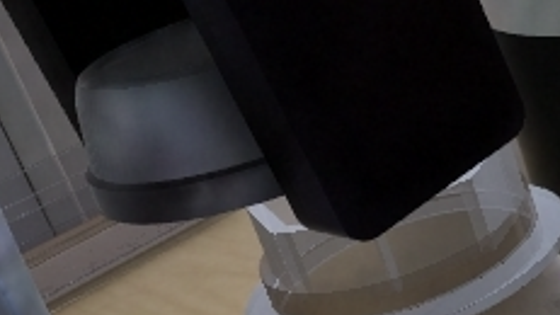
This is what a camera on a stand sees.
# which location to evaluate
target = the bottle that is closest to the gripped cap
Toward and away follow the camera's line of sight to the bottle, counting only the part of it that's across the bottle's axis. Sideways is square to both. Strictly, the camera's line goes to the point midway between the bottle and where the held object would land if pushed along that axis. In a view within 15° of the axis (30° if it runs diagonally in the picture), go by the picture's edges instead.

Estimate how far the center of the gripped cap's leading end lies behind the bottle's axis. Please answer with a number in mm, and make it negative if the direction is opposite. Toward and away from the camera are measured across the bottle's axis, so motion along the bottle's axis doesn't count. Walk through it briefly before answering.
Lower end at (264, 151), bottle at (377, 170)
Gap along the axis ≈ 3.9 mm
Pushed straight on, it lands at (279, 189)
Its miss has a component of 14.1 px away from the viewer
Scale that way ≈ 3.3 px/mm
Offset = 14.1 / 3.3 = 4.3 mm
Answer: 4.3

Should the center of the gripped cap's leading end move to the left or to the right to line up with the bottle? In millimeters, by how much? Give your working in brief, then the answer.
Lower end at (264, 151), bottle at (377, 170)
Gap along the axis ≈ 3.9 mm
Pushed straight on, it lands at (279, 189)
Its miss has a component of 98.5 px to the left
Scale that way ≈ 11.07 px/mm
Offset = 98.5 / 11.07 = 8.9 mm
Answer: Right, 8.9 mm
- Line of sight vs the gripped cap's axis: 74 degrees
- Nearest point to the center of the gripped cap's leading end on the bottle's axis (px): (363, 131)
